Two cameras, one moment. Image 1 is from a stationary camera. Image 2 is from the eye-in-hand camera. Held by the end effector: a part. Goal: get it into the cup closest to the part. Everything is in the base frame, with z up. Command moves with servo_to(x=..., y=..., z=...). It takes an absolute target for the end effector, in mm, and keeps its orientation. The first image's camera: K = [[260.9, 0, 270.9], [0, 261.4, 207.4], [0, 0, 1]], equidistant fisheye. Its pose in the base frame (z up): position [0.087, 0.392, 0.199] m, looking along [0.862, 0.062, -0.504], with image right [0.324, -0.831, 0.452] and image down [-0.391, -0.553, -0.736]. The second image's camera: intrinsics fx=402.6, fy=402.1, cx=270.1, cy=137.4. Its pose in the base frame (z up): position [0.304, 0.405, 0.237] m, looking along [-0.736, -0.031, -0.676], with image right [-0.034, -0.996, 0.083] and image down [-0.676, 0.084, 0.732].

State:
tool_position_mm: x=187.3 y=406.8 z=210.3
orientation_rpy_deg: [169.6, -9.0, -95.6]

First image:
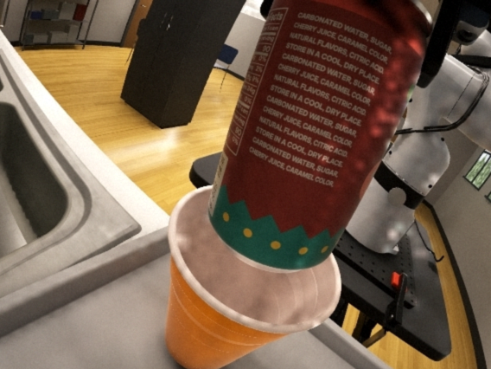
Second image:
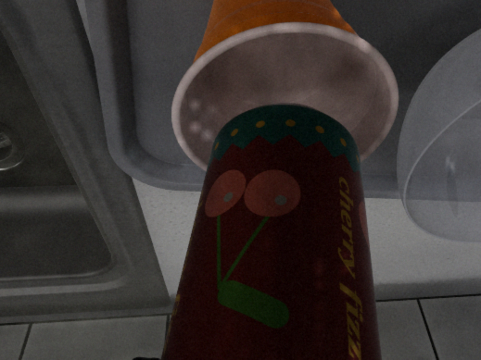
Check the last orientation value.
[169.6, -9.0, -95.6]

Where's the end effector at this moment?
x=187.3 y=406.8 z=210.3

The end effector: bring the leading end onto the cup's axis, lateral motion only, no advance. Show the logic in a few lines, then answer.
Now at x=187.3 y=406.8 z=210.3
Move by x=4.4 y=-1.0 z=0.0
x: 187.3 + 4.4 = 191.7
y: 406.8 - 1.0 = 405.8
z: 210.3 + 0.0 = 210.3
Answer: servo_to(x=191.7, y=405.8, z=210.3)
